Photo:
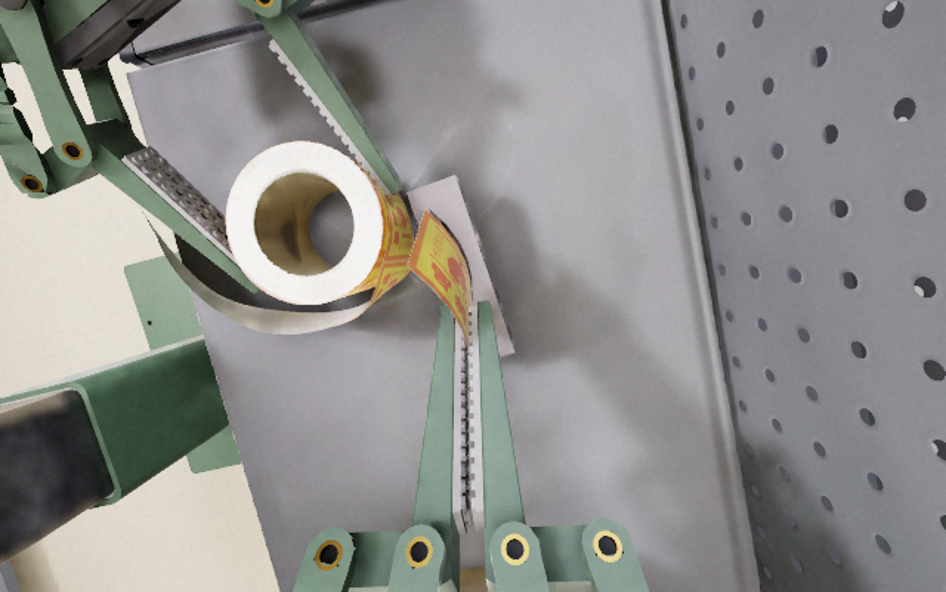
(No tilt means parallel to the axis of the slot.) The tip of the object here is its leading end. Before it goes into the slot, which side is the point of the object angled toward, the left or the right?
It's angled toward the left.
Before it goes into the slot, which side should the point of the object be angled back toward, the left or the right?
It should be angled back toward the right.
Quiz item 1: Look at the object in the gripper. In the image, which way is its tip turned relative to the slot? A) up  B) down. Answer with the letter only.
A
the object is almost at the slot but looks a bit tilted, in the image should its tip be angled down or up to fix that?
its tip should be angled down.
